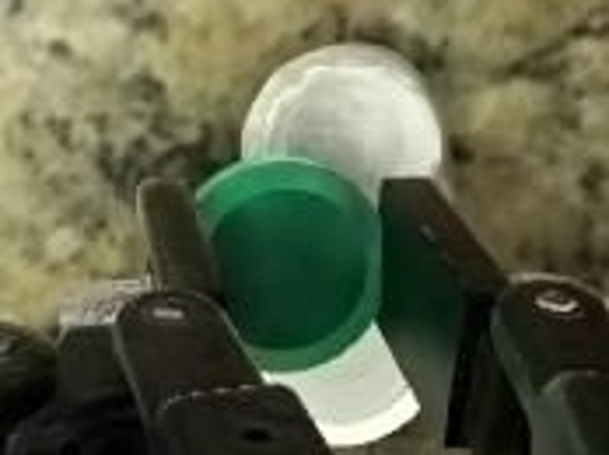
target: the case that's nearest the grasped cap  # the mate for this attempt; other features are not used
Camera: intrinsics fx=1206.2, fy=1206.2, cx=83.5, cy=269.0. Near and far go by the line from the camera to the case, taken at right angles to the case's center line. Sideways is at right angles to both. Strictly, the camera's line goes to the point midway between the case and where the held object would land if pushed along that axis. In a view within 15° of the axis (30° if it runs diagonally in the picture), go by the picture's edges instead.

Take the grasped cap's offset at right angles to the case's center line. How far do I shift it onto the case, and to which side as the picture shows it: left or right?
17.5 mm to the right
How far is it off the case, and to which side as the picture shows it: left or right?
17.5 mm to the left
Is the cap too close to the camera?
No.
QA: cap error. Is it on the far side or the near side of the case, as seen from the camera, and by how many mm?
Far side, 6.1 mm
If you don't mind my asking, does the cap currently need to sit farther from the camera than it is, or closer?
closer
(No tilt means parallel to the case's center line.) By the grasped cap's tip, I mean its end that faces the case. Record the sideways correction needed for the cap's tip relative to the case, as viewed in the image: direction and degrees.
Right, 7°
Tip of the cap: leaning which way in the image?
Left
